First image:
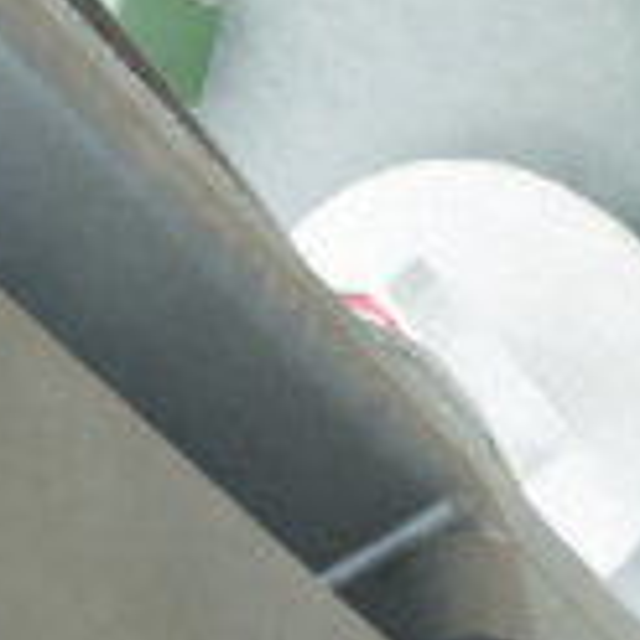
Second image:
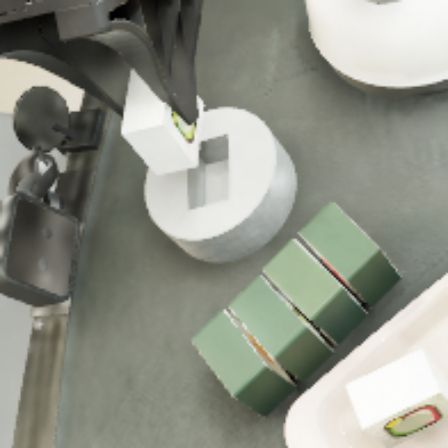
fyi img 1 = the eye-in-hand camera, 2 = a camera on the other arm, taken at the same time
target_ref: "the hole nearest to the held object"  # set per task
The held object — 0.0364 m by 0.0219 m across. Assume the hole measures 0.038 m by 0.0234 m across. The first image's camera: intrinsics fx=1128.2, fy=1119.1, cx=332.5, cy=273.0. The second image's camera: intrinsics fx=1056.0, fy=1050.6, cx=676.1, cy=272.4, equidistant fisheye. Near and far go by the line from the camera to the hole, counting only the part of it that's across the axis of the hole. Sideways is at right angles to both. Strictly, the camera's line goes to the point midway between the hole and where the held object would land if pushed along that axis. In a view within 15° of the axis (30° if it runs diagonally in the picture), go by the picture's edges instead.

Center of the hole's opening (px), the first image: (442, 390)
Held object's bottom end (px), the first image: (376, 407)
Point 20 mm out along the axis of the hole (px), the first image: (401, 398)
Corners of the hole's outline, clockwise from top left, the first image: (317, 347), (420, 252), (580, 438), (466, 533)
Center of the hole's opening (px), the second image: (208, 171)
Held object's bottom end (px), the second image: (180, 139)
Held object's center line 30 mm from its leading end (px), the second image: (153, 103)
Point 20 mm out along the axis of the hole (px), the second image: (190, 152)
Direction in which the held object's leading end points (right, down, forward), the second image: [0.05, 0.44, 0.90]
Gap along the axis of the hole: 31 mm
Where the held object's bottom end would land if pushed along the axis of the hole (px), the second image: (208, 170)
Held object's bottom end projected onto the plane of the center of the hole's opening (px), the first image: (444, 394)
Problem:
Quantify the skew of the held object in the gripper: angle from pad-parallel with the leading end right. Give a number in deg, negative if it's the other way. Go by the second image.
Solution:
0
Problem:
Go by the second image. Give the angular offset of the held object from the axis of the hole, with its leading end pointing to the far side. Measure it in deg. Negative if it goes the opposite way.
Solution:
-3
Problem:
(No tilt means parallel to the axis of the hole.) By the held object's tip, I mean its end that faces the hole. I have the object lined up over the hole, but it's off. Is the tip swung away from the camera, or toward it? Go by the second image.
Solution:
Toward the camera.
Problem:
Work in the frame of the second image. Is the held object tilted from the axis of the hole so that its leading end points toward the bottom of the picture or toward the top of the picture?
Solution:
Down
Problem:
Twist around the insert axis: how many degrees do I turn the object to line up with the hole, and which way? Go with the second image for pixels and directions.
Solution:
4°, counterclockwise
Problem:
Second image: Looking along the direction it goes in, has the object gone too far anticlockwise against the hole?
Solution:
No
